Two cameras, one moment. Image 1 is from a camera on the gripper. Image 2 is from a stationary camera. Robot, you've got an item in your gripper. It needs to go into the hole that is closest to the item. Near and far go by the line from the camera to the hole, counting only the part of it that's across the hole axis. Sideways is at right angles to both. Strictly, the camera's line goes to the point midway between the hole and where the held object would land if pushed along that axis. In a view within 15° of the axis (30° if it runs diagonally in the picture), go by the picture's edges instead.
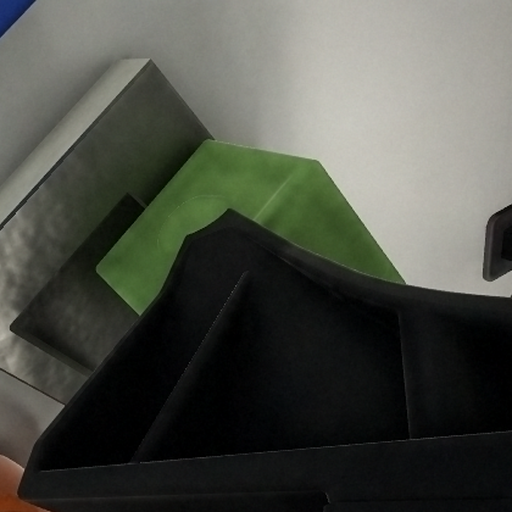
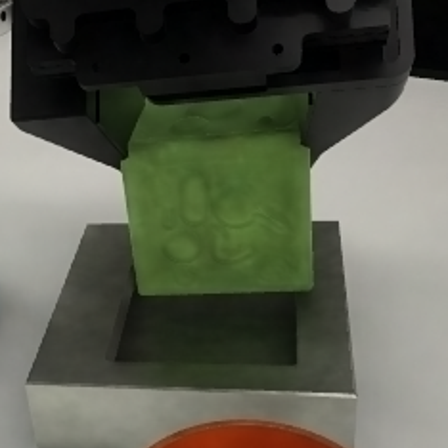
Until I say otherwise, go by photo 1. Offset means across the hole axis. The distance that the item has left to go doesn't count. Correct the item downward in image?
Yes
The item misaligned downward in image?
No
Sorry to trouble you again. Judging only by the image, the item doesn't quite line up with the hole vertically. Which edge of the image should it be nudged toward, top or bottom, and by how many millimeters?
Bottom, 28.9 mm
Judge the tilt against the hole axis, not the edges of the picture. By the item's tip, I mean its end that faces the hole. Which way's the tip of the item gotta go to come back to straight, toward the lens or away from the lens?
Toward
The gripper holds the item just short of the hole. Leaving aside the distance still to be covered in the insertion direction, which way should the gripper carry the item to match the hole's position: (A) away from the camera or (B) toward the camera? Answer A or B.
B
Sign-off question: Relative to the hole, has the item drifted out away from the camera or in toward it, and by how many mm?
Out away from the camera, 7.3 mm
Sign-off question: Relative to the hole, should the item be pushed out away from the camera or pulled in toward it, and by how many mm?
In toward the camera, 7.3 mm
